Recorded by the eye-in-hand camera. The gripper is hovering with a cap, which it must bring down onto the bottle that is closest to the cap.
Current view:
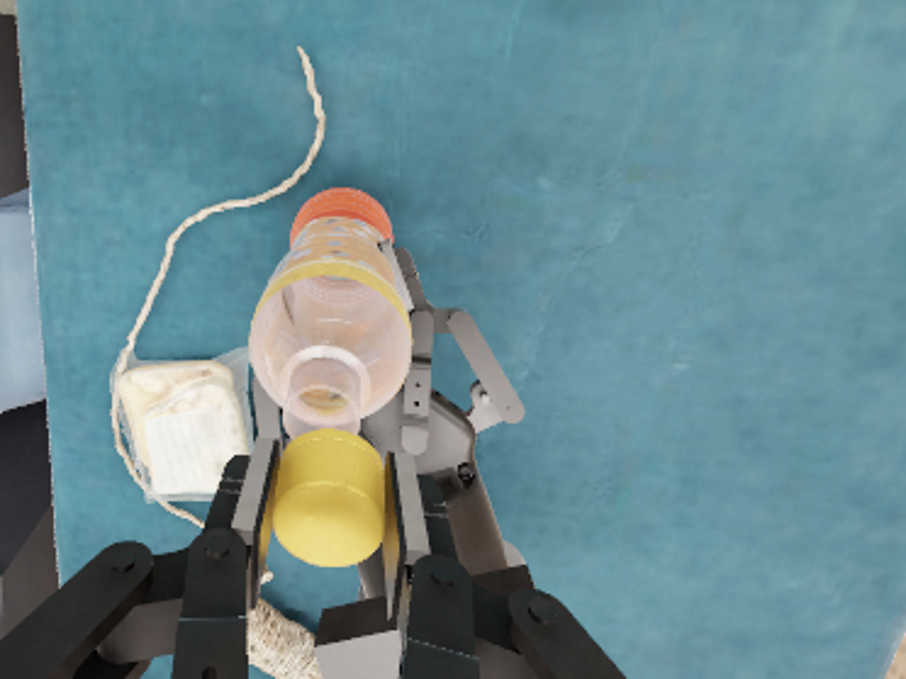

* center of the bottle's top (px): (321, 419)
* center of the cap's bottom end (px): (331, 471)
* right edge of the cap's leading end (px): (383, 477)
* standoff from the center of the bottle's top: 19 mm
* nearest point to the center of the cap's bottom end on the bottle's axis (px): (317, 458)
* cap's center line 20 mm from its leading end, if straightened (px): (328, 522)
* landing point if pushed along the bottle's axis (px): (333, 431)

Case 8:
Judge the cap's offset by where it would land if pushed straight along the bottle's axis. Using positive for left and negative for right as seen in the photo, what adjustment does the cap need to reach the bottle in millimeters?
+4 mm

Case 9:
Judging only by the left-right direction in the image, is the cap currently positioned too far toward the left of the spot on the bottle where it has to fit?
No

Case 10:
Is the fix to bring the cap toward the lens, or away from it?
Toward the lens, 4 mm.

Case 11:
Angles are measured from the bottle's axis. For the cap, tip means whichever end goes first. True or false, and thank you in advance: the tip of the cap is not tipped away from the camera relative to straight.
True

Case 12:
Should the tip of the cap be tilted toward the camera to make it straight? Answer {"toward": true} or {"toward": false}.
{"toward": false}
